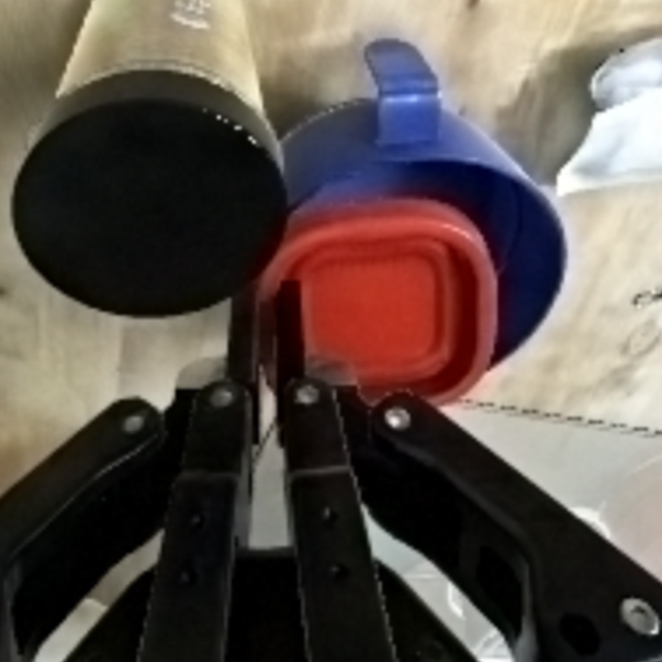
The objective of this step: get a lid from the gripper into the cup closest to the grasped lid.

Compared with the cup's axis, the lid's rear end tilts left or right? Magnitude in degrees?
left, 2°

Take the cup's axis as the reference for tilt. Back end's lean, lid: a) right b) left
b

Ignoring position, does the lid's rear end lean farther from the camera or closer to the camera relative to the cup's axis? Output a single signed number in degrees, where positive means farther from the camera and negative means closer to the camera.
-10

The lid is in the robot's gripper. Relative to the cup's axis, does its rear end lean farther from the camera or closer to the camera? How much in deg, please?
closer, 10°

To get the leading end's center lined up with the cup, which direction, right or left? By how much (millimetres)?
right, 12.3 mm

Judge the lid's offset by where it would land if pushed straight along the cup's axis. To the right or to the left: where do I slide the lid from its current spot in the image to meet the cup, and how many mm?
To the right, 12.3 mm

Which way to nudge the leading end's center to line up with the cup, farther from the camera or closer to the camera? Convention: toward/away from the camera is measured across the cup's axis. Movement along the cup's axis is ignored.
farther

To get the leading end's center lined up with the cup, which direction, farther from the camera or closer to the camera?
farther
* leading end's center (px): (366, 308)
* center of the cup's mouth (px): (404, 295)
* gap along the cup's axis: 14.2 mm
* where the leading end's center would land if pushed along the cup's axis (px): (355, 273)
